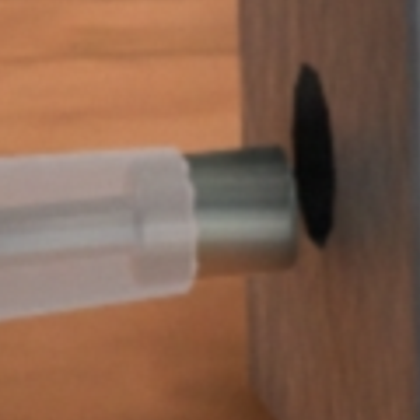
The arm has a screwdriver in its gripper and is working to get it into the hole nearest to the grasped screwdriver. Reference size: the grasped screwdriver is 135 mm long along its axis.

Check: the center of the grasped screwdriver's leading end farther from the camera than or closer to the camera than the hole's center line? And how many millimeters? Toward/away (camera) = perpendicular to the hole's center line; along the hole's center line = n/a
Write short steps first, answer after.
Leading end at (288, 207), hole at (312, 155)
Gap along the axis ≈ 2.7 mm
Pushed straight in, it lands at (326, 204)
Its miss has a component of 9.5 px closer to the camera
Scale that way ≈ 3.22 px/mm
Offset = 9.5 / 3.22 = 3.0 mm
Answer: Closer, 3.0 mm
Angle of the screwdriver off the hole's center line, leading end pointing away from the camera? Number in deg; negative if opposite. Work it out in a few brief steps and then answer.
Leading end at (288, 207)
10 mm back along its center line: (145, 222)
If it were straight, that would be at (146, 221)
The difference has a component of 1.0 px farther from the camera
At about 2.41 px/mm, that's 1.0 / 2.41 = 0.4 mm
Its rear end leans asin(0.4 / 10) = 2° that way, so its leading end points closer to the camera
Answer: -2
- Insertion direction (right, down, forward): [0.95, -0.03, 0.30]
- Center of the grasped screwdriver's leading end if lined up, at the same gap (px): (275, 158)
